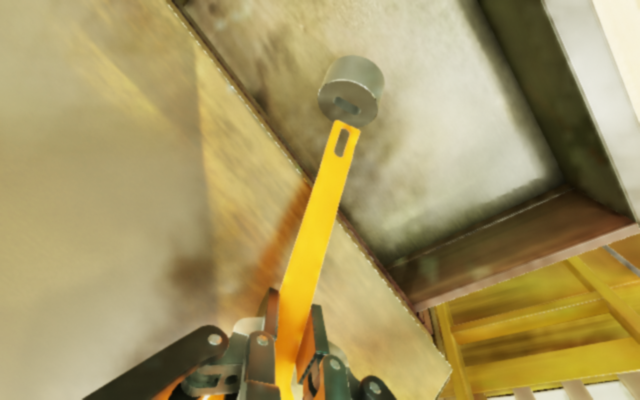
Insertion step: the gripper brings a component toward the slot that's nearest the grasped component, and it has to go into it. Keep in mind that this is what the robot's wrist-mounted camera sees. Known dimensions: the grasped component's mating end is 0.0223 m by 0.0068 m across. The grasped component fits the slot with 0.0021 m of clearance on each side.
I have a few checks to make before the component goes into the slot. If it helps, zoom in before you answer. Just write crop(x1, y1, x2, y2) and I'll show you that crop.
crop(220, 30, 420, 230)
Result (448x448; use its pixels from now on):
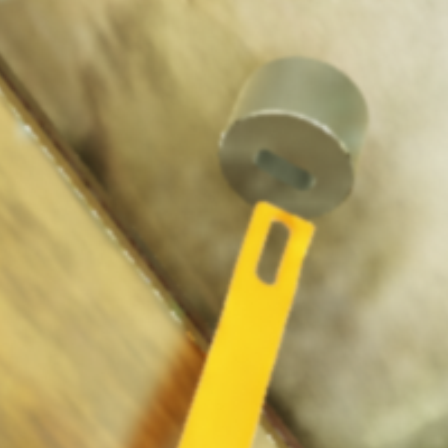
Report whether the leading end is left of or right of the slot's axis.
right
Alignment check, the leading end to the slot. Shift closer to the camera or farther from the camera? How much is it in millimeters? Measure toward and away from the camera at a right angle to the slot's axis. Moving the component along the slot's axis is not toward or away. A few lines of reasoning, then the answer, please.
Leading end at (285, 214), slot at (284, 171)
Gap along the axis ≈ 34.5 mm
Pushed straight in, it lands at (308, 145)
Its miss has a component of 32.4 px closer to the camera
Scale that way ≈ 1.96 px/mm
Offset = 32.4 / 1.96 = 16.5 mm
So: farther, 16.5 mm
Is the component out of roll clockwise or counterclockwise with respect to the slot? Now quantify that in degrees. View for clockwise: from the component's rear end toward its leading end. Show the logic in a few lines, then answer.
Across its leading end, its midline runs from (257, 202) to (313, 226)
Matched to the slot, that would run from (258, 200) to (312, 228)
So it's rolled about 6° counterclockwise
So: counterclockwise, 6 degrees
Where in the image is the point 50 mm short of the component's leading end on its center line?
(248, 333)
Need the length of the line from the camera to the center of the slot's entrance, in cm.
25.3 cm
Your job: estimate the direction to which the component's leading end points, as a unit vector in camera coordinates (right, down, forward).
[0.28, -0.87, 0.41]
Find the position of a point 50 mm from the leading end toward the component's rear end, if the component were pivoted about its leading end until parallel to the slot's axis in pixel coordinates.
(246, 333)
